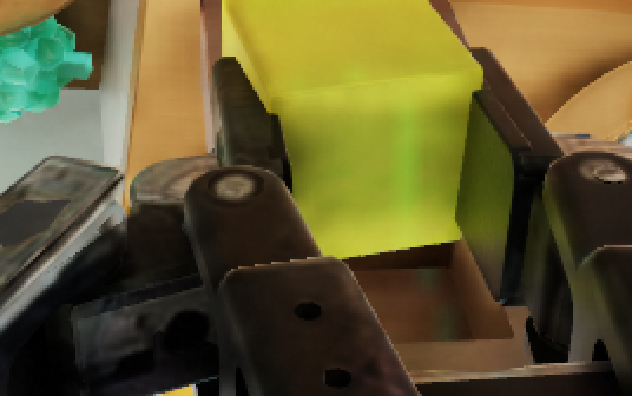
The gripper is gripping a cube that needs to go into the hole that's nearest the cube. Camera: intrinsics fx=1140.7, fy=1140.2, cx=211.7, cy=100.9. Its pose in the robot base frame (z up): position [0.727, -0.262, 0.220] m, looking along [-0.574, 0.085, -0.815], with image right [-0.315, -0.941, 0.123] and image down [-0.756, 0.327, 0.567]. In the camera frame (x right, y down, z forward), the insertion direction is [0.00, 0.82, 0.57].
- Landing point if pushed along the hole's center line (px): x=331, y=260
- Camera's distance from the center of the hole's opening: 18.7 cm
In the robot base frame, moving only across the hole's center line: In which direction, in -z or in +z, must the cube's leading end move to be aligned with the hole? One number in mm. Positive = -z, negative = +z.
-2
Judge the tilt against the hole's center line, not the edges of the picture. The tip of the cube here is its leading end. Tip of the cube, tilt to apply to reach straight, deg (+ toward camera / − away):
-2°
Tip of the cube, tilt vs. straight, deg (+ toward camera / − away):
2°
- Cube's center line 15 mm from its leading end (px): x=340, y=116
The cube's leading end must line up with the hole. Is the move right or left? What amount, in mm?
Right, 8 mm
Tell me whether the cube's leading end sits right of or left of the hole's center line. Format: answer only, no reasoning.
Left
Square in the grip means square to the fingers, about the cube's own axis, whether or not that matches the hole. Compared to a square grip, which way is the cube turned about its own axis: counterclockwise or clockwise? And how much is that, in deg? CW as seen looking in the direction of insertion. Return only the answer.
Counterclockwise, 9°
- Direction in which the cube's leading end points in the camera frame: [0.02, 0.84, 0.54]
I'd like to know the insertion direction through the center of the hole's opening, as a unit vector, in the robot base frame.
[-0.95, 0.32, 0.00]
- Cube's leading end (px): x=336, y=197
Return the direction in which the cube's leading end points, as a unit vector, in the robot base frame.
[-0.95, 0.31, 0.04]
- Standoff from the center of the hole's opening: 13 mm
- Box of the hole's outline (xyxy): [265, 194, 515, 347]
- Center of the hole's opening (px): x=381, y=265
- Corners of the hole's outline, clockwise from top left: x=265, y=201, x=462, y=194, x=515, y=338, x=286, y=347
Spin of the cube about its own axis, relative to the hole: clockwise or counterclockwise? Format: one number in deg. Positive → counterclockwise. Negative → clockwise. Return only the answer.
9
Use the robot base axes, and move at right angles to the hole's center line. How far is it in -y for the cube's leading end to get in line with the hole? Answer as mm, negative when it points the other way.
7
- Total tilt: 2°
